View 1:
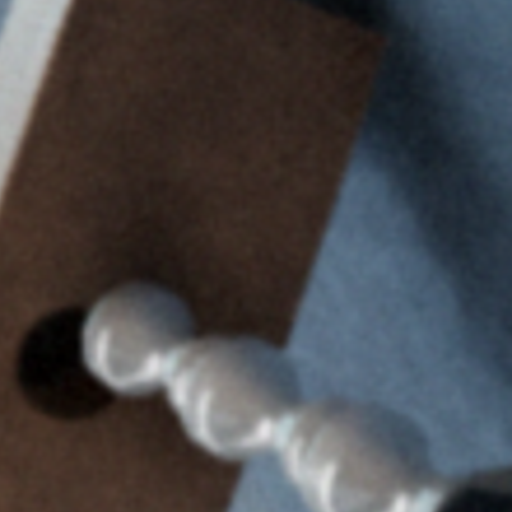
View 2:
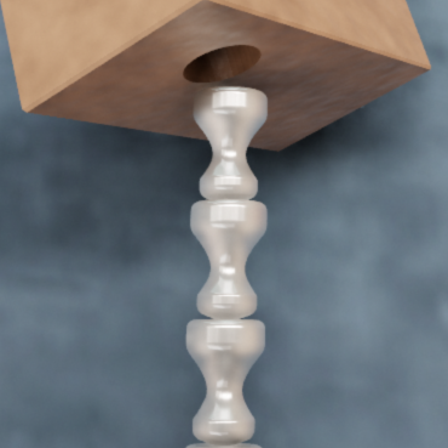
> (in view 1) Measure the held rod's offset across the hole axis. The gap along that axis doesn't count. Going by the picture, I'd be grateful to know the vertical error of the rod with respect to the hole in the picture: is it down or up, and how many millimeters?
Up, 3.5 mm

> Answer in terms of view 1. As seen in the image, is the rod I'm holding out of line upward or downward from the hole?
upward

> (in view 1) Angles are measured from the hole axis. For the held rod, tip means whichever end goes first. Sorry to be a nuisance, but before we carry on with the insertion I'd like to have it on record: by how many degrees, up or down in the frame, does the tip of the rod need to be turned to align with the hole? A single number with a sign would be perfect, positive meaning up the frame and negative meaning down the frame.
-9°

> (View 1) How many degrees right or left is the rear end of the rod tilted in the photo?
17° right.

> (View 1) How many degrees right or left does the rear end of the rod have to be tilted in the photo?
17° left.

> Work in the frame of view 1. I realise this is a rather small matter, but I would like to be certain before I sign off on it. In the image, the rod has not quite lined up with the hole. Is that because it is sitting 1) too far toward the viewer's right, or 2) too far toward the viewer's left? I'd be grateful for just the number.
1

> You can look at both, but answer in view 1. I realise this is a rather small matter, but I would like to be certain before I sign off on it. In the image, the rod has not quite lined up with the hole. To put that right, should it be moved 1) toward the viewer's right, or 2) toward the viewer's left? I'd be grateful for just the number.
2
